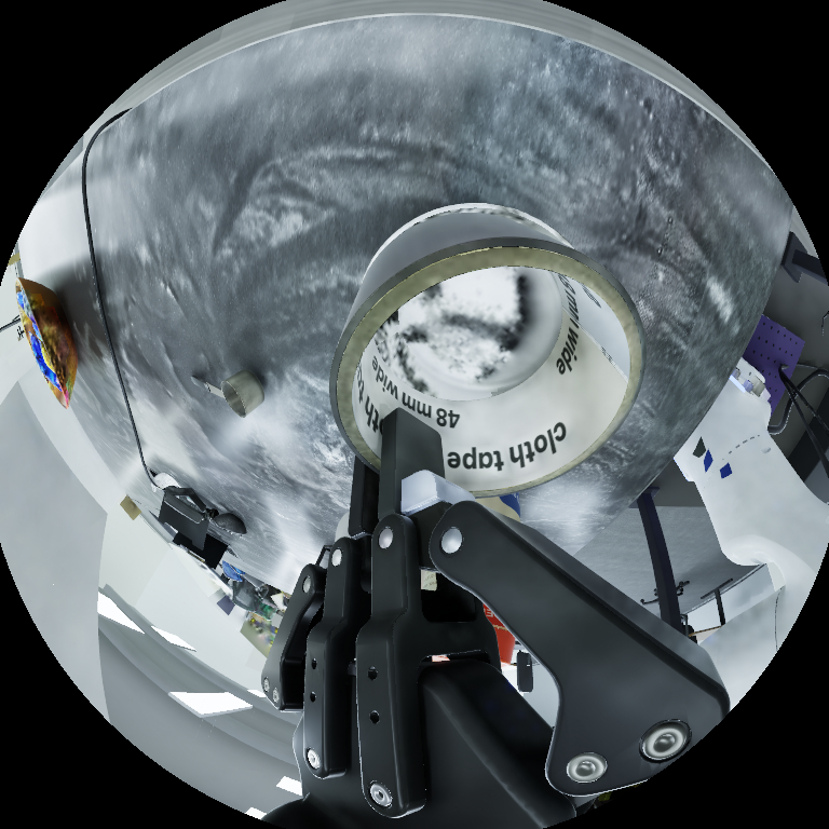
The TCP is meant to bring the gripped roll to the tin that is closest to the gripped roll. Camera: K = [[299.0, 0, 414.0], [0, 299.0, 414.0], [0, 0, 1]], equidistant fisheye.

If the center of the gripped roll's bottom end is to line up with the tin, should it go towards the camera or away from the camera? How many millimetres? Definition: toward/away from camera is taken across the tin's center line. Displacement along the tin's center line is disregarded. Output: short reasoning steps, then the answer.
Leading end at (471, 325), tin at (478, 334)
Gap along the axis ≈ 19.5 mm
Pushed straight in, it lands at (473, 310)
Its miss has a component of 22.8 px towards the camera
Scale that way ≈ 2.05 px/mm
Offset = 22.8 / 2.05 = 11.1 mm
So: away, 11.1 mm
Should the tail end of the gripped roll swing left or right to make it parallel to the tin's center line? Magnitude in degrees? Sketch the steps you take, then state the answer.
Leading end at (471, 325)
30 mm back along its center line: (487, 369)
If it were straight, that would be at (465, 360)
The difference has a component of 23.5 px right
At about 3.31 px/mm, that's 23.5 / 3.31 = 7.1 mm
Its tail end leans asin(7.1 / 30) = 14° that way, so its leading end points left
So: left, 14 degrees
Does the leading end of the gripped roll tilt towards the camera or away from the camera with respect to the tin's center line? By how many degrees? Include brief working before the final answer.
Leading end at (471, 325)
30 mm back along its center line: (487, 369)
If it were straight, that would be at (465, 360)
The difference has a component of 7.2 px away from the camera
At about 2.92 px/mm, that's 7.2 / 2.92 = 2.5 mm
Its tail end leans asin(2.5 / 30) = 5° that way, so its leading end points towards the camera
So: towards, 5 degrees
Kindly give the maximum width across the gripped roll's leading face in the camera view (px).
219 px
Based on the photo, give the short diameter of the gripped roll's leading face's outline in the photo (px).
195 px
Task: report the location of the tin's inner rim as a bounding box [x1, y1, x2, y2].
[361, 207, 598, 429]
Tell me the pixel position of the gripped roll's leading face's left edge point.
(356, 325)
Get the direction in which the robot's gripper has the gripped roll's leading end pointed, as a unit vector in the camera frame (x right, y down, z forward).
[-0.01, -0.68, 0.73]
